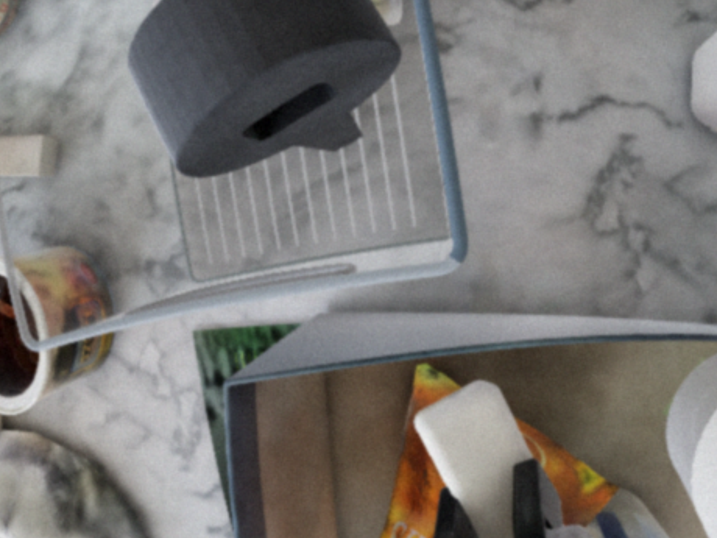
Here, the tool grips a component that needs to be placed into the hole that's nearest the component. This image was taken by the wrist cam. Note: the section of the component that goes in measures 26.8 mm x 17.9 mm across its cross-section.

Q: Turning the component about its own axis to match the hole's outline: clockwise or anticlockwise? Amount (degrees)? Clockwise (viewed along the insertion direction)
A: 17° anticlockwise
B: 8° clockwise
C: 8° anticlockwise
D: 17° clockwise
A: A
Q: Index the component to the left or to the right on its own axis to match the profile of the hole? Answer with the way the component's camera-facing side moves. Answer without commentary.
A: Left
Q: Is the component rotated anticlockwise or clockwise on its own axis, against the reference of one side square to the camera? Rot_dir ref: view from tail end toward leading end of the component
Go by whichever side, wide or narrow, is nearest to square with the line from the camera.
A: Clockwise
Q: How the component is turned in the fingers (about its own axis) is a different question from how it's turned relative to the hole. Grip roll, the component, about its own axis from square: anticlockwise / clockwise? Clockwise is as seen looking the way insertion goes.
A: Clockwise
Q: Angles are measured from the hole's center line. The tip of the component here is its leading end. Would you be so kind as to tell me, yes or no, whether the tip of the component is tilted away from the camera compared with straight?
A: Yes
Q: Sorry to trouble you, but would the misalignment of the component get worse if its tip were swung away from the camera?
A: Yes
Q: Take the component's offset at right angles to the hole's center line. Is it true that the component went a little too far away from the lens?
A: No
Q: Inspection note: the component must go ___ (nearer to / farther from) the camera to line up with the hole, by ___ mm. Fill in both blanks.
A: Farther from, 18.7 mm
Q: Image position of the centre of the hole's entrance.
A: (290, 112)
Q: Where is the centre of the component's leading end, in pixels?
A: (450, 397)
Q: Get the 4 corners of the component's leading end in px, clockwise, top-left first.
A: (410, 412), (479, 375), (494, 380), (418, 421)
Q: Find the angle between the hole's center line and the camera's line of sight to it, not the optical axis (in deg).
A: 72
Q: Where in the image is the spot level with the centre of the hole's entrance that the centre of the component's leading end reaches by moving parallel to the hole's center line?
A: (284, 93)
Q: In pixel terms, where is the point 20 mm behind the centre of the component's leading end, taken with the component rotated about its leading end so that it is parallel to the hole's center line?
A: (480, 452)
